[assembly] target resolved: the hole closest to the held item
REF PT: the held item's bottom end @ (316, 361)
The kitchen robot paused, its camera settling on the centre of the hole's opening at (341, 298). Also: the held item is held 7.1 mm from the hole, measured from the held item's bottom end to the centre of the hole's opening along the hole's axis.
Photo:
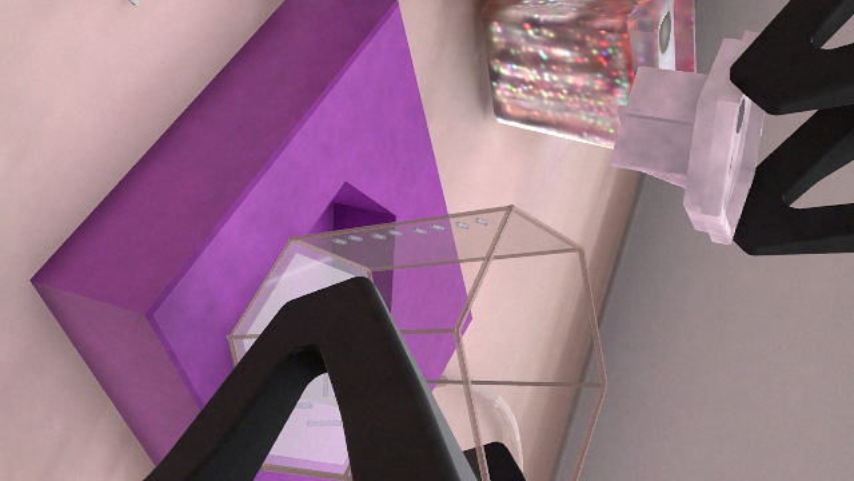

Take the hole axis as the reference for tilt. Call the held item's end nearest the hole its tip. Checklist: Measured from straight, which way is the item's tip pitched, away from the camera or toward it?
The tip is pitched 11° away from the camera.

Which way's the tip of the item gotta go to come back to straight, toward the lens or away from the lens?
Toward

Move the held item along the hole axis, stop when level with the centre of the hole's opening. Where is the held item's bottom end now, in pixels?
(281, 351)

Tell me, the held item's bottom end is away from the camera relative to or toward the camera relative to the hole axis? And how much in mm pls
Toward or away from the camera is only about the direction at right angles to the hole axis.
toward, 15 mm

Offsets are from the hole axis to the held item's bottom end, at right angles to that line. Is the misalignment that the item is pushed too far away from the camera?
No

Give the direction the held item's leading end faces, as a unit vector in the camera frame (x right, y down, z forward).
[-0.83, 0.06, 0.55]

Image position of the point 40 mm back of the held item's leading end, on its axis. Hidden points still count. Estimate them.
(521, 362)

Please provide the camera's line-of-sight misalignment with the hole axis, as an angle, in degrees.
61°

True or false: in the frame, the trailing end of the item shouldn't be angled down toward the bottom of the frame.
False

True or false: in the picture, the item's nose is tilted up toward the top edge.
False

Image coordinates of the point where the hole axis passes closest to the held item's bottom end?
(374, 307)
